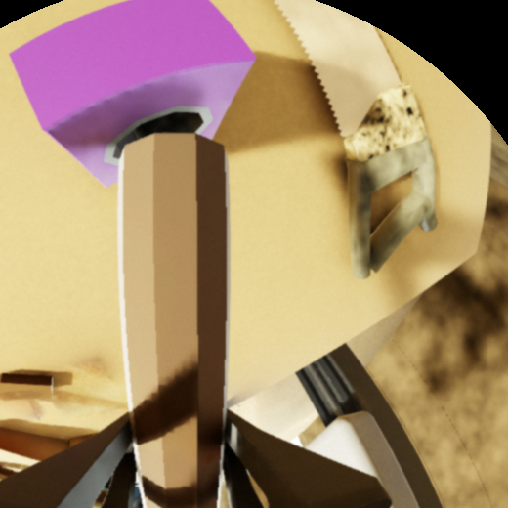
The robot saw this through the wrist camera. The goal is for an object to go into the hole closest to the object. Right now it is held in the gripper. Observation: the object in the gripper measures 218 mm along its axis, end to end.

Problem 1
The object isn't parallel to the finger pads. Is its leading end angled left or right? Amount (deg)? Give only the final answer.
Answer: 0°
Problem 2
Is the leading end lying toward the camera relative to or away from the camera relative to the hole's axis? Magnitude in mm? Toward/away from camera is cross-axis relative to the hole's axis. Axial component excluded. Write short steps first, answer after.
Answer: Leading end at (173, 156), hole at (158, 137)
Gap along the axis ≈ 14.6 mm
Pushed straight in, it lands at (156, 123)
Its miss has a component of 13.8 px toward the camera
Scale that way ≈ 0.99 px/mm
Offset = 13.8 / 0.99 = 13.9 mm
Answer: 13.9 mm toward
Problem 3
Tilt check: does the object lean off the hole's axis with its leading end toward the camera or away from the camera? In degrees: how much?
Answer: 12° away
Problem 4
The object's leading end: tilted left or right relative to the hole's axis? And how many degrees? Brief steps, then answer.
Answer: Leading end at (173, 156)
50 mm back along its center line: (175, 300)
If it were straight, that would be at (232, 286)
The difference has a component of 55.7 px left
At about 2.97 px/mm, that's 55.7 / 2.97 = 18.8 mm
Its back end leans asin(18.8 / 50) = 22° that way, so its leading end points right
Answer: 22° right
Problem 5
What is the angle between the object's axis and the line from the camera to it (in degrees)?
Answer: 63
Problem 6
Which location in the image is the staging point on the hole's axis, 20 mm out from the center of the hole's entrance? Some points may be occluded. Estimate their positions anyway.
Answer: (179, 178)
